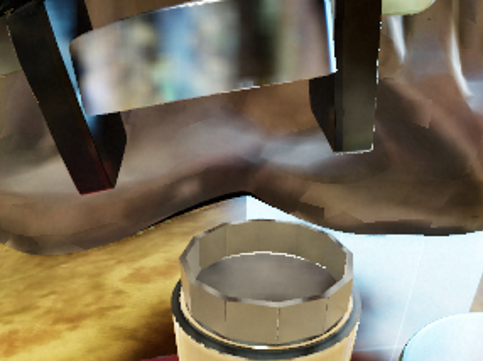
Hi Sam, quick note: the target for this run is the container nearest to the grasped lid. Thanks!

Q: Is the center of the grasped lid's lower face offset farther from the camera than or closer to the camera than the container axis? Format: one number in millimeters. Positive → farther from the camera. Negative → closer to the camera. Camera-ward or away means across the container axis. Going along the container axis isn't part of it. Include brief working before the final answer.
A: Leading end at (209, 83), container at (268, 254)
Gap along the axis ≈ 36.1 mm
Pushed straight on, it lands at (215, 261)
Its miss has a component of 6.4 px closer to the camera
Scale that way ≈ 2.35 px/mm
Offset = 6.4 / 2.35 = 2.7 mm
Answer: -2.7
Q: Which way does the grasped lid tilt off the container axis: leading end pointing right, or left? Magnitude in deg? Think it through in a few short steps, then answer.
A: Leading end at (209, 83)
10 mm back along its center line: (200, 29)
If it were straight, that would be at (208, 28)
The difference has a component of 8.6 px left
At about 6.01 px/mm, that's 8.6 / 6.01 = 1.4 mm
Its tail end leans asin(1.4 / 10) = 8° that way, so its leading end points right
Answer: 8° right
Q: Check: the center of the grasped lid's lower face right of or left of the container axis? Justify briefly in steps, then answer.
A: Leading end at (209, 83), container at (268, 254)
Gap along the axis ≈ 36.1 mm
Pushed straight on, it lands at (215, 261)
Its miss has a component of 52.8 px left
Scale that way ≈ 4.77 px/mm
Offset = 52.8 / 4.77 = 11.1 mm
Answer: left
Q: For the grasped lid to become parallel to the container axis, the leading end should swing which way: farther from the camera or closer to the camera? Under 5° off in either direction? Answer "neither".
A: neither
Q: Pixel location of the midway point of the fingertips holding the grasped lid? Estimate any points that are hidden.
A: (222, 149)
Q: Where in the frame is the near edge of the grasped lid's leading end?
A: (196, 97)
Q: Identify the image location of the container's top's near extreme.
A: (274, 307)
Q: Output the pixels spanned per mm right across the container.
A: 4.7
